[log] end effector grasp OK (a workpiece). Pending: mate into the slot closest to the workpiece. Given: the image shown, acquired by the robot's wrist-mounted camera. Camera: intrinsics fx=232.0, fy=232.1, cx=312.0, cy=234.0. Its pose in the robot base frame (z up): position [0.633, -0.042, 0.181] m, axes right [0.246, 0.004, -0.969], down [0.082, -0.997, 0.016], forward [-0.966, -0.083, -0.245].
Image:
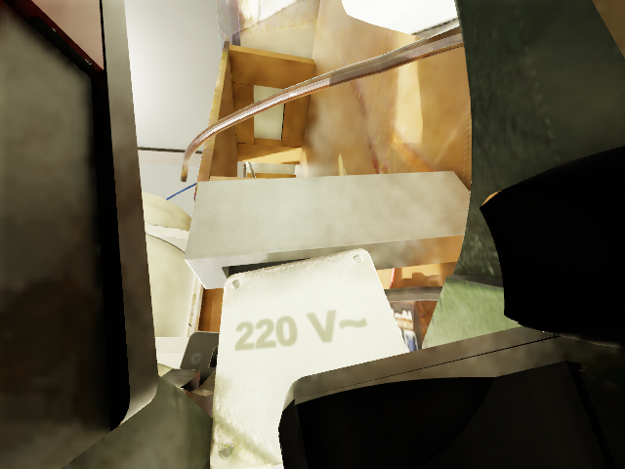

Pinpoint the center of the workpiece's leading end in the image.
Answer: (298, 267)
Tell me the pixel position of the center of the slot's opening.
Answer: (298, 266)
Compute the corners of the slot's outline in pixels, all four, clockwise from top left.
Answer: (220, 266), (369, 252), (361, 266), (228, 281)
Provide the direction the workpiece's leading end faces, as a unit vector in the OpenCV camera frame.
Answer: [-0.16, -0.75, 0.64]
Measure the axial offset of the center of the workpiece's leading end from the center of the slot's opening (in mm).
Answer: 1.4 mm
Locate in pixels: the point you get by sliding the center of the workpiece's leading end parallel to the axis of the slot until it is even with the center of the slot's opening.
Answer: (297, 265)
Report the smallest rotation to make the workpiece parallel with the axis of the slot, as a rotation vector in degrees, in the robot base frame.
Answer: [1, 1, -5]
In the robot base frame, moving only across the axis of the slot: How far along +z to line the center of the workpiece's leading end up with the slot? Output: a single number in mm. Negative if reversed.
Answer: -0.7
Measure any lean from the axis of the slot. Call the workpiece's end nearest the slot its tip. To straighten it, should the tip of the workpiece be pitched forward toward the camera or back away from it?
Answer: The tip should be pitched forward toward the camera.
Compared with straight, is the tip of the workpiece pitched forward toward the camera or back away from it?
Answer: The tip is pitched back away from the camera.
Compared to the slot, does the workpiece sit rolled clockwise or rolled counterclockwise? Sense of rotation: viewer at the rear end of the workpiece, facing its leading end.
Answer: counterclockwise
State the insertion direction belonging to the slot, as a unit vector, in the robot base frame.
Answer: [-0.66, 0.75, 0.00]
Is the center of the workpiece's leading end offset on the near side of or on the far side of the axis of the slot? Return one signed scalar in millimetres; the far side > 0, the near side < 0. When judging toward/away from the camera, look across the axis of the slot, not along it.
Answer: -1.6
